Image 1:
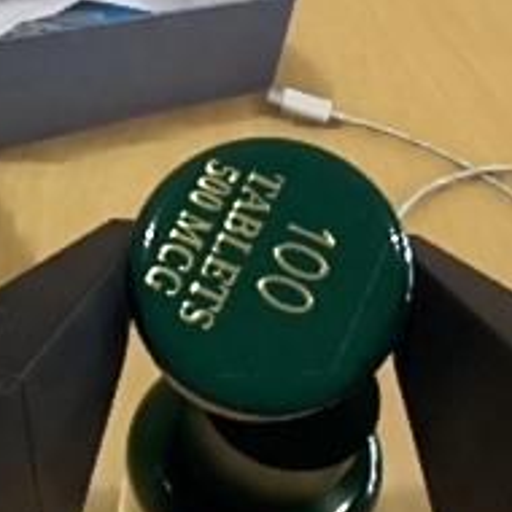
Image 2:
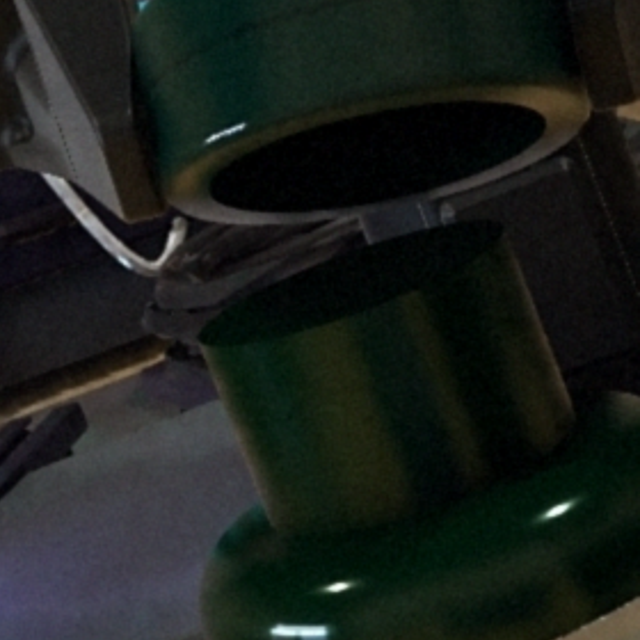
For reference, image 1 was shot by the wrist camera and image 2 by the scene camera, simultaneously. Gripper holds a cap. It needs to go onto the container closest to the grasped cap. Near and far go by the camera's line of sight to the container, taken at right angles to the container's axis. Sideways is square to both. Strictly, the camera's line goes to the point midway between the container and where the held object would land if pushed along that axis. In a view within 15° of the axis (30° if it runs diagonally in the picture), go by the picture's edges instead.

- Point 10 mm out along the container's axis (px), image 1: (307, 353)
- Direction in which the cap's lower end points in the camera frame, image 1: [-0.02, 0.41, 0.91]
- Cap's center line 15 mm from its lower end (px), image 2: (344, 8)
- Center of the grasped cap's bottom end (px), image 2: (376, 159)
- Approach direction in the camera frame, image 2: [0.38, 0.92, 0.10]

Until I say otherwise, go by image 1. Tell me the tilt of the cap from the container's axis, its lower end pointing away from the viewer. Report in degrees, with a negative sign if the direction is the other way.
26

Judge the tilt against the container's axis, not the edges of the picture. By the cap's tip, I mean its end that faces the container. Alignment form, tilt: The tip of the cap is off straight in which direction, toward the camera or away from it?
The tip is off straight by 26° away from the camera.
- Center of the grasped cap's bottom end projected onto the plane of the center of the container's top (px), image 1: (247, 337)
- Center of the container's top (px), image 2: (348, 282)
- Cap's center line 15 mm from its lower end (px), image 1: (270, 271)
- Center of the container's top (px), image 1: (292, 386)
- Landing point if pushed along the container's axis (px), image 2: (421, 276)
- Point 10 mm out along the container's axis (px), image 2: (311, 186)
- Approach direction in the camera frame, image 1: [-0.16, 0.74, 0.65]
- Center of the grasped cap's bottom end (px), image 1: (261, 296)

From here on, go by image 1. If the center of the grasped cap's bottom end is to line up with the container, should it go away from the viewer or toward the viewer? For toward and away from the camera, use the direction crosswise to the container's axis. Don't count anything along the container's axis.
Toward

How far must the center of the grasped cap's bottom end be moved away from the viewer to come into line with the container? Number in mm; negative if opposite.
-5.8
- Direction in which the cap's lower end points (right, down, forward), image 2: [0.14, 0.95, -0.28]

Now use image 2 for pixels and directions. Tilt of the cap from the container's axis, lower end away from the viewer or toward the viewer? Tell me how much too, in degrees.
Toward, 24 degrees

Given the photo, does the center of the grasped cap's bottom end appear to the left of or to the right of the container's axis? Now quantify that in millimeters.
Right, 6.5 mm

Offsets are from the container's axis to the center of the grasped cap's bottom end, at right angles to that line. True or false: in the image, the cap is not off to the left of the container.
True
